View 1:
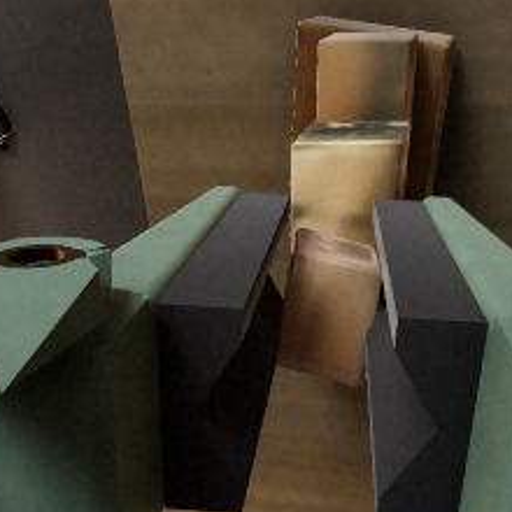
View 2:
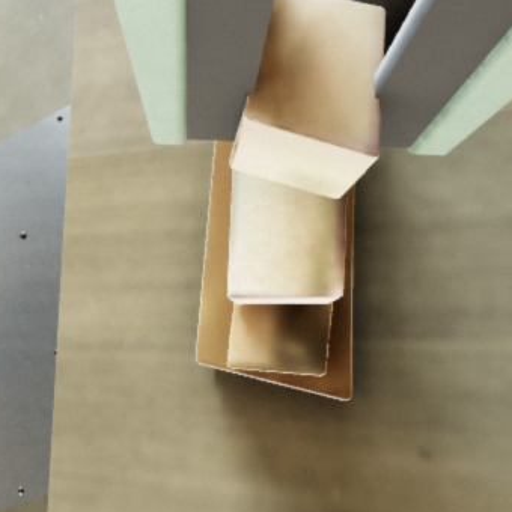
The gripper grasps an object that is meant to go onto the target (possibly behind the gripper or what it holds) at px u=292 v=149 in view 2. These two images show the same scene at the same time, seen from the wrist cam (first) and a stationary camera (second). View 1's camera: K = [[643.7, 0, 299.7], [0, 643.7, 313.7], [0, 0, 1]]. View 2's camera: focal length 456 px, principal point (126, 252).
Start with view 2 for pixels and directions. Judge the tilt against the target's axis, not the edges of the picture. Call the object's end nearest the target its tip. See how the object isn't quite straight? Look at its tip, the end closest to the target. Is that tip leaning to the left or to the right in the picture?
Left
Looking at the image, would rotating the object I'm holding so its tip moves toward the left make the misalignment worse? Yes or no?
Yes
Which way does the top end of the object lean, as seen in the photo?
Right
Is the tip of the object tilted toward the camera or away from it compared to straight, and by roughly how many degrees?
Toward the camera, 8°
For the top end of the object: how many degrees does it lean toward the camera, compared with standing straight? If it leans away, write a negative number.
-8°
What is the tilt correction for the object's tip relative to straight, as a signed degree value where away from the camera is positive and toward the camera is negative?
+8°
